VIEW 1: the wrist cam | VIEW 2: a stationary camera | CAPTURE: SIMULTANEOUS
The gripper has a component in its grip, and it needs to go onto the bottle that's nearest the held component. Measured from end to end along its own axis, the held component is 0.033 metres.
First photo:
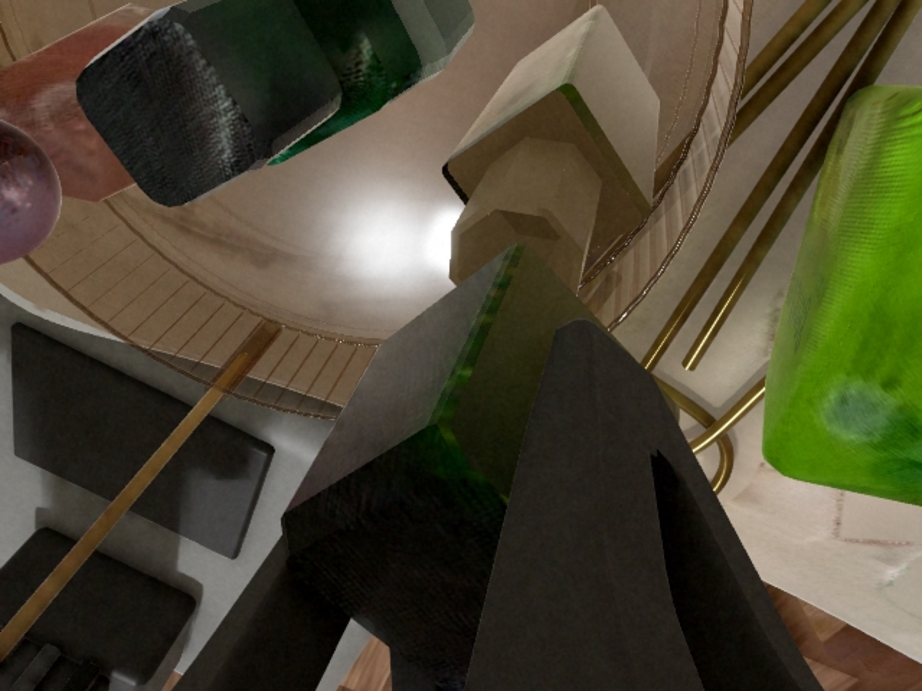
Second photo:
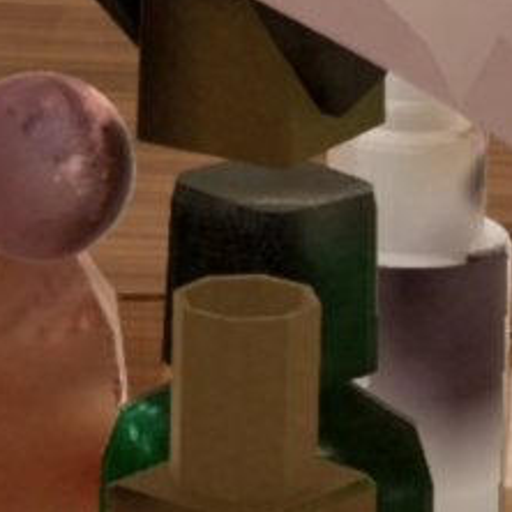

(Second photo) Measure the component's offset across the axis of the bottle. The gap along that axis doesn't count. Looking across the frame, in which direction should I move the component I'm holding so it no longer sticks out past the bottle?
To the left.
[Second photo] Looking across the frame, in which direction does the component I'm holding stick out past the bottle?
To the right.
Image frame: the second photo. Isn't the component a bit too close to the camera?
Yes
